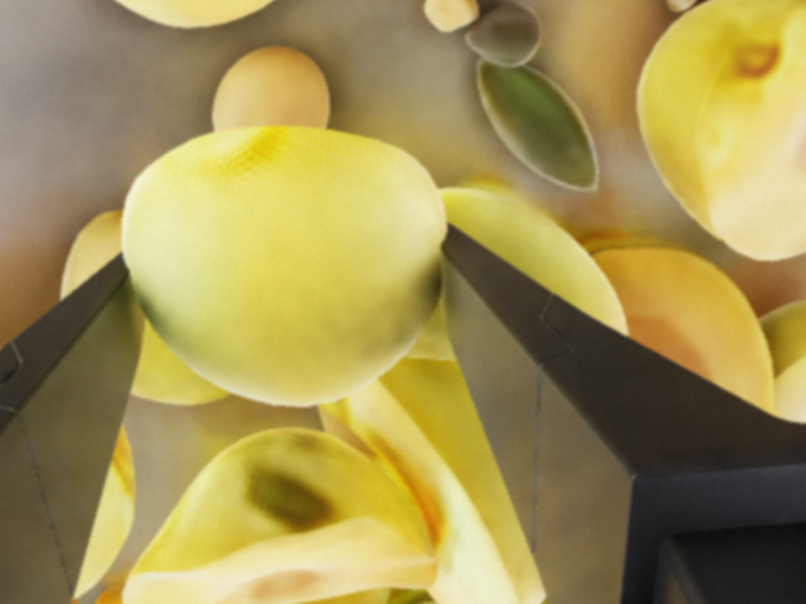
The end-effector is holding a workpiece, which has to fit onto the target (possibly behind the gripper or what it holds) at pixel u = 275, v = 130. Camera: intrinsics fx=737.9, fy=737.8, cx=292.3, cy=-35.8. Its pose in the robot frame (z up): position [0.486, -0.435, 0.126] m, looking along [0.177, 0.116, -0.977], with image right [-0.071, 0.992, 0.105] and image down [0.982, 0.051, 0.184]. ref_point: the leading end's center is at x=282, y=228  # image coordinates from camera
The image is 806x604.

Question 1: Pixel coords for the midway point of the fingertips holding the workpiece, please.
x=289, y=249
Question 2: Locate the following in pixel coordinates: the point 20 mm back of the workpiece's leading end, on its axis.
x=286, y=319
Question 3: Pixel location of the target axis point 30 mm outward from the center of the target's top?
x=287, y=190
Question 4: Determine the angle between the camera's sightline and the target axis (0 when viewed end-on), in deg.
24
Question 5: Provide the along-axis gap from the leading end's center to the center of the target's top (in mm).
32.8
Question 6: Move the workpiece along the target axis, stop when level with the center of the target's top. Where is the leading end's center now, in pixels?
x=270, y=157
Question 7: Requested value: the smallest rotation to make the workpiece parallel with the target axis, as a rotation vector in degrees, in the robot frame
[-2, -20, 0]
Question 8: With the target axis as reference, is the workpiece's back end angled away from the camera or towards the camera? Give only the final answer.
away
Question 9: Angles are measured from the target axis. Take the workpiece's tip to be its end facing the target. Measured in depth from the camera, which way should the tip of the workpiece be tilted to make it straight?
Away from the camera
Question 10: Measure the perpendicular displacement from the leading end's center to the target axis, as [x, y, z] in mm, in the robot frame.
[-7.0, 0.7, 0.0]
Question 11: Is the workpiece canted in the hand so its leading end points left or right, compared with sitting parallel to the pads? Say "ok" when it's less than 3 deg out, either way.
ok
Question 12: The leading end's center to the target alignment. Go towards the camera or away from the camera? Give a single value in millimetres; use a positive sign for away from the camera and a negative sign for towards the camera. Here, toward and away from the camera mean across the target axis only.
-6.6
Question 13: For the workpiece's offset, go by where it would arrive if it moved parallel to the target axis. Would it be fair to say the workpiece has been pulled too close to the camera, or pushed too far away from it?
pushed
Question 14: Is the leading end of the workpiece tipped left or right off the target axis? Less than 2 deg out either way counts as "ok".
right
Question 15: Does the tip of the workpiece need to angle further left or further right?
Further left
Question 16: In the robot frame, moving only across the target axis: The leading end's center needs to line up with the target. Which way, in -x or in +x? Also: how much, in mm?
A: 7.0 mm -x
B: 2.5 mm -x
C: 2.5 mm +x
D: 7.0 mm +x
A
